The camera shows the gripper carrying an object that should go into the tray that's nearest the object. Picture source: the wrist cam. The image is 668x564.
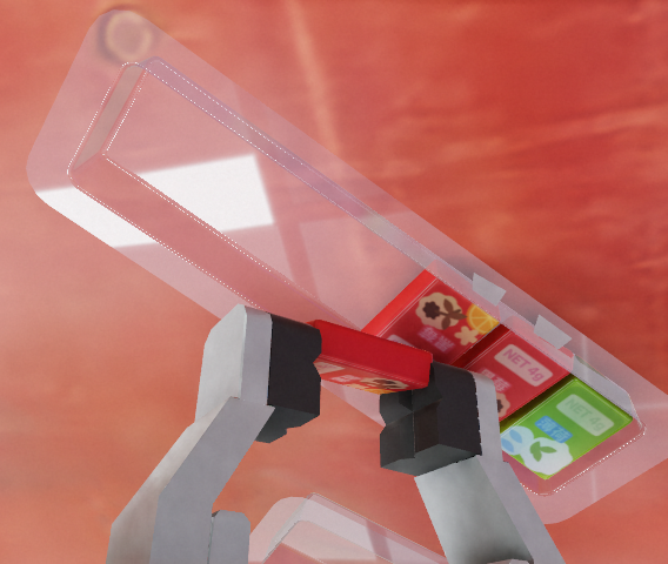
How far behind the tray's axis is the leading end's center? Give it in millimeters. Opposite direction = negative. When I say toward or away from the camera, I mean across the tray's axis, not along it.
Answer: 2
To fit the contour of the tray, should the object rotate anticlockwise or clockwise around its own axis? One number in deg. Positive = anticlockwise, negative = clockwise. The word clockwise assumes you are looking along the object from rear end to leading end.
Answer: 1
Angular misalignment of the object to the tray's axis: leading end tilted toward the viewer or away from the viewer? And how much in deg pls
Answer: toward, 37°
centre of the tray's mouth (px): (361, 306)
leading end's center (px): (353, 341)
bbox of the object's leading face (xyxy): [274, 316, 435, 362]
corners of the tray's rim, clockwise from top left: (128, 60), (649, 430), (544, 498), (66, 178)
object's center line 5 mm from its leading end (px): (350, 367)
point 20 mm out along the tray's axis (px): (346, 371)
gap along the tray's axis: 9 mm
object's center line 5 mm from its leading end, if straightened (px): (349, 357)
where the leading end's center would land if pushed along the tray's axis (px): (360, 313)
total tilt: 38°
